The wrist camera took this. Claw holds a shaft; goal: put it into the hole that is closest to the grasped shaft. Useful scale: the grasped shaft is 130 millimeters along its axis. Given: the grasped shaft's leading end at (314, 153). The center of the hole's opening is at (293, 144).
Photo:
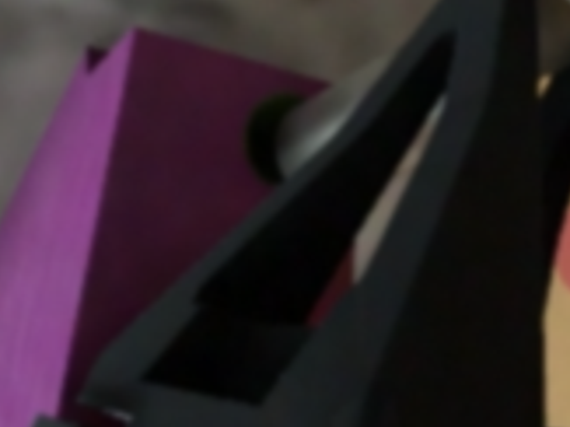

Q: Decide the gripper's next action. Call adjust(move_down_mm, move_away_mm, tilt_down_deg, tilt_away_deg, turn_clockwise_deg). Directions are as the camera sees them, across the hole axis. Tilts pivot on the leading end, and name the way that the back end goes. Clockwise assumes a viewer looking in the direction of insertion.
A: adjust(-3.8, -2.1, -3, -2, 0)
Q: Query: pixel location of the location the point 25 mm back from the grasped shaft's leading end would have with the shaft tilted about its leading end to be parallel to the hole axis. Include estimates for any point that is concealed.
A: (384, 110)
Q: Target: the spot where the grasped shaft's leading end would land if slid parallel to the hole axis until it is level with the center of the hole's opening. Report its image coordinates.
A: (310, 155)
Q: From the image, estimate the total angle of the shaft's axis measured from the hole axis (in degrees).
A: 3.3
